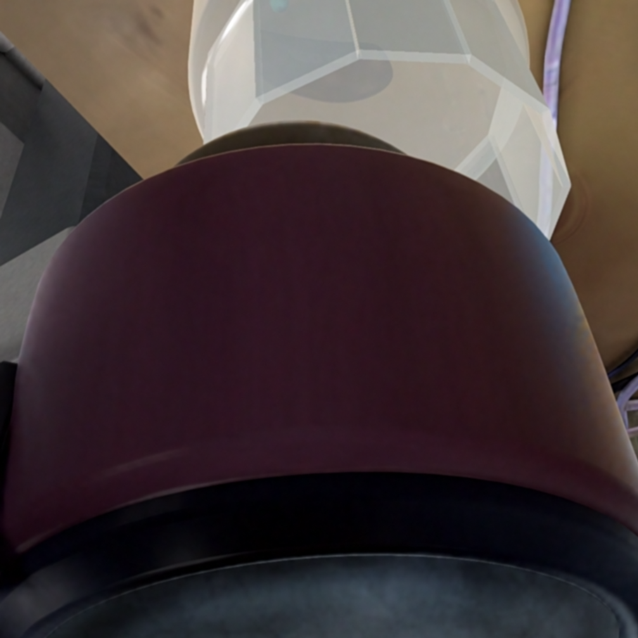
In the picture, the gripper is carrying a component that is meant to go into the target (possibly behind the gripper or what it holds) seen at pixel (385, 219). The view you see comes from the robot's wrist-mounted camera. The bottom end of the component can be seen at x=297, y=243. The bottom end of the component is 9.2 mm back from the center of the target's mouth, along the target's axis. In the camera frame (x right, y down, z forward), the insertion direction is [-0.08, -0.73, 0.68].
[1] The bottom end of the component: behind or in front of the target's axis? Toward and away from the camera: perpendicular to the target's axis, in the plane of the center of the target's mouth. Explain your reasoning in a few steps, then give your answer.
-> Leading end at x=297, y=243, target at x=385, y=219
Gap along the axis ≈ 9.2 mm
Pushed straight in, it lands at x=294, y=205
Its miss has a component of 27.1 px toward the viewer
Scale that way ≈ 4.71 px/mm
Offset = 27.1 / 4.71 = 5.8 mm
So: In front
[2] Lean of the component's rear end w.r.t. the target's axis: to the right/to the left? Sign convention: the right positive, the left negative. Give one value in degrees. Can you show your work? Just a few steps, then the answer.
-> Leading end at x=297, y=243
50 mm back along its center line: x=317, y=542
If it were straight, that would be at x=321, y=540
The difference has a component of 4.3 px to the left
At about 8.94 px/mm, that's 4.3 / 8.94 = 0.5 mm
Its rear end leans asin(0.5 / 50) = 1° that way, so its leading end points to the right
So: -1
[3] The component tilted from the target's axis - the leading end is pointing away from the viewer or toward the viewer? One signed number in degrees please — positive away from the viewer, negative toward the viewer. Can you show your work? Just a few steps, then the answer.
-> If it were straight, the component would be seen about 41° from end-on
It's seen about 42° from end-on
Its rear end leans 42 - 41 = 1° away from the viewer, so its leading end points toward the viewer
So: -1
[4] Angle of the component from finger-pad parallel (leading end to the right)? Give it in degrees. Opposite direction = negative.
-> -1
